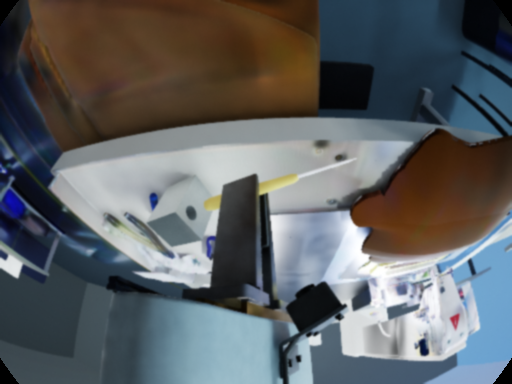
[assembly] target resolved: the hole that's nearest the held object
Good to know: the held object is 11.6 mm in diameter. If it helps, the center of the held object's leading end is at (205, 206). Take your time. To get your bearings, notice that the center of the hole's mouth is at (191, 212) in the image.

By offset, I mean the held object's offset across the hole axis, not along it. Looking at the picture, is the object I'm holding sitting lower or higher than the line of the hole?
higher
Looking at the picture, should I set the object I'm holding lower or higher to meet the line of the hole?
lower
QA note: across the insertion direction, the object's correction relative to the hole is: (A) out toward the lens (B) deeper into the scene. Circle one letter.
B
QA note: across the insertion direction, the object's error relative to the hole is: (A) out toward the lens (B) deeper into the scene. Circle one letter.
A
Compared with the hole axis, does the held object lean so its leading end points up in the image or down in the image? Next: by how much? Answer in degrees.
Up, 1°
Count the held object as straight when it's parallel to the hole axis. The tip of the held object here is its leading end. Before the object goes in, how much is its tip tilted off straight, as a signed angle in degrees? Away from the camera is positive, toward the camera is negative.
-4°
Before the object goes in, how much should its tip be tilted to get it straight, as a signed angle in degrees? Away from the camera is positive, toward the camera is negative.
+4°
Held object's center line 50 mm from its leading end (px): (256, 189)
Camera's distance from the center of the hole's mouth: 20.1 cm
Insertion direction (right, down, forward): [-0.88, 0.29, 0.38]
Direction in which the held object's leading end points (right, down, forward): [-0.90, 0.28, 0.32]
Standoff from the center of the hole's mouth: 20 mm
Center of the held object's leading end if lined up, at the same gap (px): (207, 207)
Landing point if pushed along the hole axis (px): (188, 211)
